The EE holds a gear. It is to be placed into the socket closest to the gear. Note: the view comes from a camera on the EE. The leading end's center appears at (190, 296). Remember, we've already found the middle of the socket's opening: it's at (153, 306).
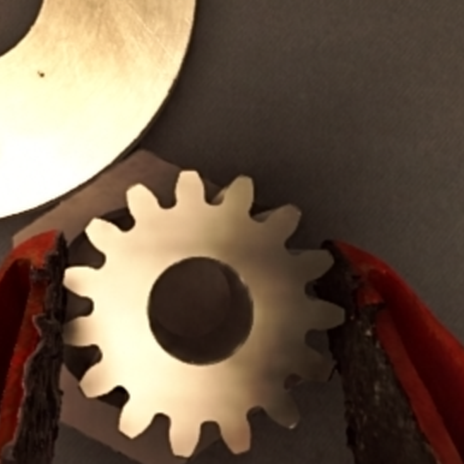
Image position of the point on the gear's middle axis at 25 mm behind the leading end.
(199, 310)
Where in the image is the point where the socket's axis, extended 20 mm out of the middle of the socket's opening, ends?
(152, 312)
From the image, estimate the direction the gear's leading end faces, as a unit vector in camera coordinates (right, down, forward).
[0.04, 0.10, 0.99]
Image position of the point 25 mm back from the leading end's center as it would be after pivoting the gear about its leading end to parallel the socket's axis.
(199, 302)
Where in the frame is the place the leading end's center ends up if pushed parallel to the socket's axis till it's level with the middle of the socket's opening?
(186, 293)
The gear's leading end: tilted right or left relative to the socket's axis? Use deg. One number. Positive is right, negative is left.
0
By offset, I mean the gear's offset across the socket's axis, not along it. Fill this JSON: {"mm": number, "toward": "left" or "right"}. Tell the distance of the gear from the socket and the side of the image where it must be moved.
{"mm": 7.1, "toward": "left"}
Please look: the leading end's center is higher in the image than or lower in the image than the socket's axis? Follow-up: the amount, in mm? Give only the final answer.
higher, 2.6 mm
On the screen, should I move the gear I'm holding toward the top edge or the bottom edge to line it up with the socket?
bottom
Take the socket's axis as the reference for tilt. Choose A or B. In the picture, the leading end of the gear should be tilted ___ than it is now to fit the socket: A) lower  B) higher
A
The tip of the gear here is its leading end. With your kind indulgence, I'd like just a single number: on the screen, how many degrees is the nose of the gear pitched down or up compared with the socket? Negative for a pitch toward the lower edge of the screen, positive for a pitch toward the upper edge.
+3°
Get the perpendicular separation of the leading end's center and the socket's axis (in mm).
7.5 mm
